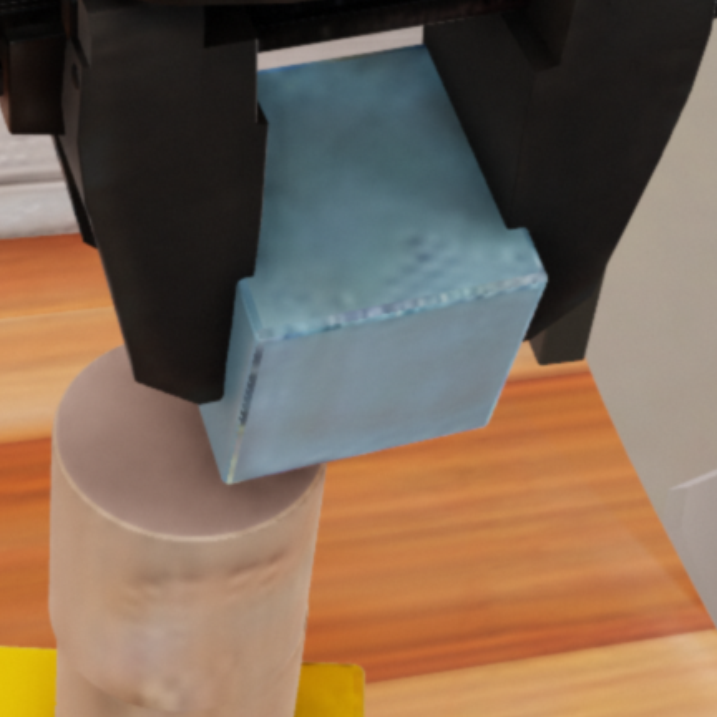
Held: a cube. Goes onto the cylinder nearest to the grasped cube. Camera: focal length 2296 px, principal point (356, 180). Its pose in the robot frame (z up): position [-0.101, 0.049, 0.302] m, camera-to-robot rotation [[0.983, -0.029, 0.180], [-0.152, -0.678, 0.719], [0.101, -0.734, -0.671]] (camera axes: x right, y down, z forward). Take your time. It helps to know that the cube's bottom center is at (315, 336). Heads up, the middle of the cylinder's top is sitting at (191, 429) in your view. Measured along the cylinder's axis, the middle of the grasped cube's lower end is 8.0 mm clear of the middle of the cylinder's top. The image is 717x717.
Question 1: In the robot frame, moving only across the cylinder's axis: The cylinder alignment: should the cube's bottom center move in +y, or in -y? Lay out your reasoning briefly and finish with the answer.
Move right ≈ -11.9 mm, along [0.98, -0.20, 0.00]
Move away from the camera ≈ -7.6 mm, along [0.20, 0.98, 0.00]
y: -11.9 × -0.2 + -7.6 × 0.98 = -5.1 mm
=> -y
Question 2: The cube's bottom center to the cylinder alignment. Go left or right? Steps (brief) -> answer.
Bottom at (315, 336), cylinder at (191, 429)
Gap along the axis ≈ 8.0 mm
Pushed straight on, it lands at (308, 387)
Its miss has a component of 112.1 px right
Scale that way ≈ 9.41 px/mm
Offset = 112.1 / 9.41 = 11.9 mm
=> Left
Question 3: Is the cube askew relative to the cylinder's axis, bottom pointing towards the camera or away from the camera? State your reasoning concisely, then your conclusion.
Bottom at (315, 336)
20 mm back along its center line: (342, 228)
If it were straight, that would be at (333, 198)
The difference has a component of 26.2 px towards the camera
At about 6.9 px/mm, that's 26.2 / 6.9 = 3.8 mm
Its tail end leans asin(3.8 / 20) = 11° that way, so its bottom points away from the camera
=> Away
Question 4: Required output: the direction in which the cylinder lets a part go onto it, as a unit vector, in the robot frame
[0.00, 0.00, -1.00]
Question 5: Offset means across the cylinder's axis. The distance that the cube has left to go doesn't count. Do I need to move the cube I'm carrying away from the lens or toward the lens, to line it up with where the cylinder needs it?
I need to move it toward the lens.
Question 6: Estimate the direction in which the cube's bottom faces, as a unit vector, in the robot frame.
[-0.02, 0.20, -0.98]
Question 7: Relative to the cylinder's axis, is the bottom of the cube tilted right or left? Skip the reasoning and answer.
Left
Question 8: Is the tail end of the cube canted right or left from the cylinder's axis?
Right
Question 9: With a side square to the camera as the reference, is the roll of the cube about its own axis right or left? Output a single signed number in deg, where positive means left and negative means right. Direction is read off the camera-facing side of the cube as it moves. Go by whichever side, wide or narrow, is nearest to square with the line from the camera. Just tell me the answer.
-29
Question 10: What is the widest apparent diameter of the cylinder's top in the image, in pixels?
276
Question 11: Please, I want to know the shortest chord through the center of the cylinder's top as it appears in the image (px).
208
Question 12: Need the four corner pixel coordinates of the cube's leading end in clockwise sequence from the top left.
(145, 244), (399, 199), (490, 431), (222, 488)
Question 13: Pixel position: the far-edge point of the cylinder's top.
(204, 328)
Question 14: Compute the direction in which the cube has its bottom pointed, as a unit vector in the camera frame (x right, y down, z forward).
[-0.15, 0.59, 0.80]
